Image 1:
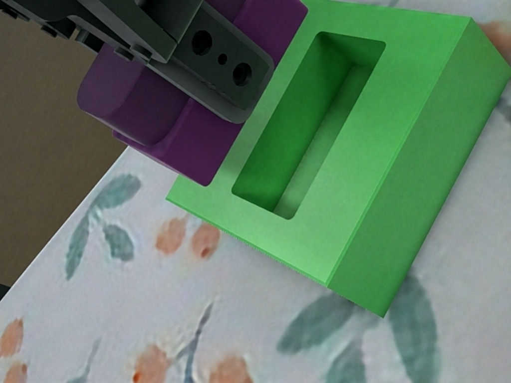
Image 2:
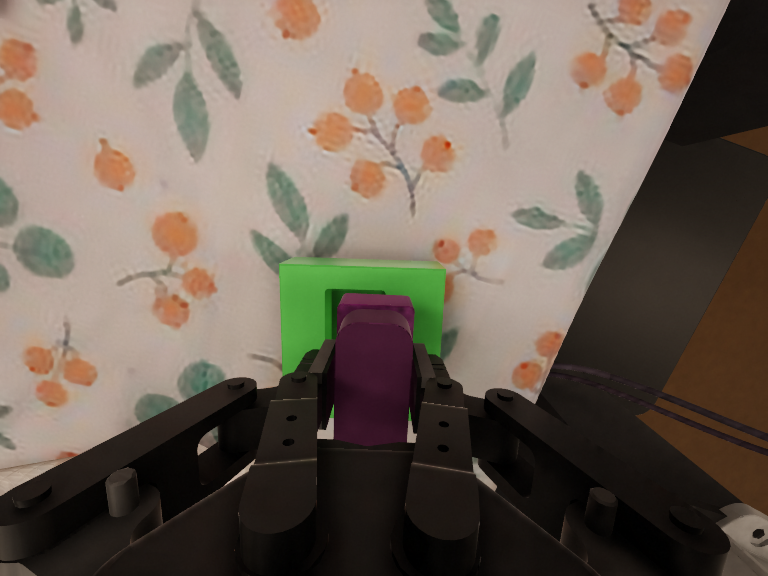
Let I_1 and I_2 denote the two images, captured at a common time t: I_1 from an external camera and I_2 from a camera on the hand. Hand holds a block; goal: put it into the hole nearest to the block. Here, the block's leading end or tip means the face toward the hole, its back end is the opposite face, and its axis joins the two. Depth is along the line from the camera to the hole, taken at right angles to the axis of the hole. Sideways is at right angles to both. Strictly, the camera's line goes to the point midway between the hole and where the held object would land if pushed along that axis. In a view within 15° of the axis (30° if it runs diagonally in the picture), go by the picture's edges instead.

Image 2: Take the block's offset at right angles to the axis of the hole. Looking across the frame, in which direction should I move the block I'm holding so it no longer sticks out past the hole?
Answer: To the left.
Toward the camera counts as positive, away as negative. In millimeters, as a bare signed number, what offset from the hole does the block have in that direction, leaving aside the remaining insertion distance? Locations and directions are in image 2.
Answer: 6
